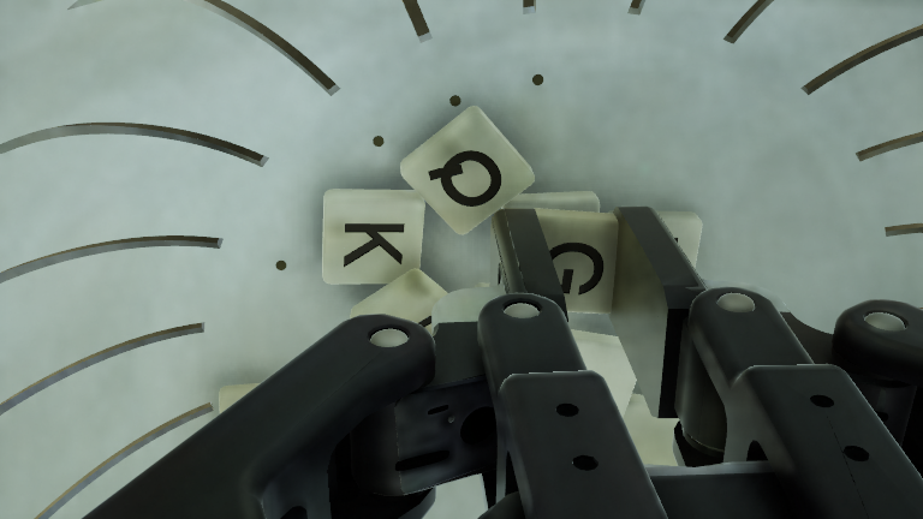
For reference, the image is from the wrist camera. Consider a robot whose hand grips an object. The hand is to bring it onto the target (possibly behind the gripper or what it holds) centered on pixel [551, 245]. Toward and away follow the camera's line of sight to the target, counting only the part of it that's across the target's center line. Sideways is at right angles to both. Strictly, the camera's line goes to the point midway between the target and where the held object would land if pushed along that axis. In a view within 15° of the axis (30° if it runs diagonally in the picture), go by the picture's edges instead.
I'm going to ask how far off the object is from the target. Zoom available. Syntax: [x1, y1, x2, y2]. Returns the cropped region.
[480, 150, 700, 370]
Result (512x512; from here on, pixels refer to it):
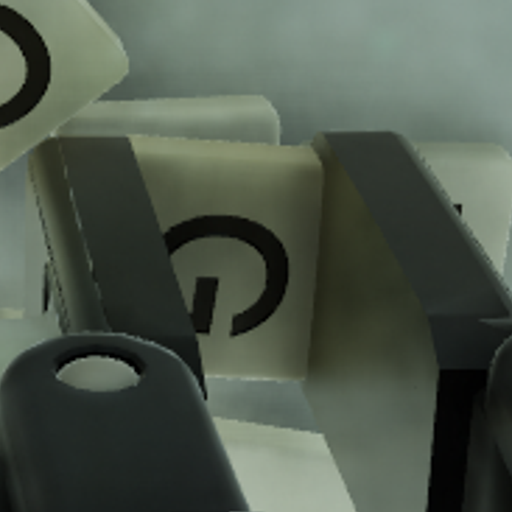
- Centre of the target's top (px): [167, 222]
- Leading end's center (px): [206, 247]
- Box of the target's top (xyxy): [54, 111, 285, 328]
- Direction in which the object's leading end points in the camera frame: [-0.07, -0.44, 0.90]
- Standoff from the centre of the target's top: 10.5 mm
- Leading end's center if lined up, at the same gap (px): [190, 276]
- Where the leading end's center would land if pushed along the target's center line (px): [182, 194]
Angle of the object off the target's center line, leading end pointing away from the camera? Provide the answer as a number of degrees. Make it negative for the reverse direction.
0
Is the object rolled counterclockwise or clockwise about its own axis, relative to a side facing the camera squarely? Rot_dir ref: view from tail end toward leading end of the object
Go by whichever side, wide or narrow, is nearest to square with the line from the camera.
Clockwise
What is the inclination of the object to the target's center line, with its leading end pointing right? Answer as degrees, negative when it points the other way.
1
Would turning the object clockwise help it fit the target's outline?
No.
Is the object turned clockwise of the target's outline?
Yes.
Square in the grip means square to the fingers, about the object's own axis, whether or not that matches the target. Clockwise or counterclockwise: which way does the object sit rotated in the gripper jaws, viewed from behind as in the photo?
Clockwise
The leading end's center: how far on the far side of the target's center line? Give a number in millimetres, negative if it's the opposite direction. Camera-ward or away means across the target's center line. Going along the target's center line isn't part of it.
-1.8
